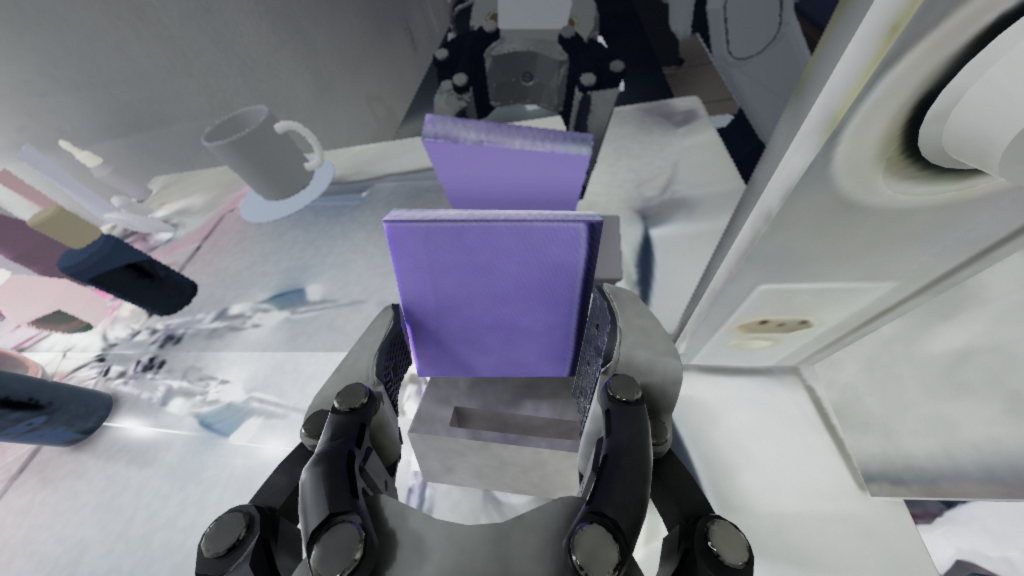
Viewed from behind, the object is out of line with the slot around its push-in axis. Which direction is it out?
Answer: Counterclockwise
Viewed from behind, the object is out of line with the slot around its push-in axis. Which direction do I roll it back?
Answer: Clockwise
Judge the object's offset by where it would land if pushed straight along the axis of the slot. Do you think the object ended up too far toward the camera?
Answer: No
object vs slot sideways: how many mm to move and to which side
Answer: 11.4 mm, right
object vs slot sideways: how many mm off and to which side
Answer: 11.4 mm, left
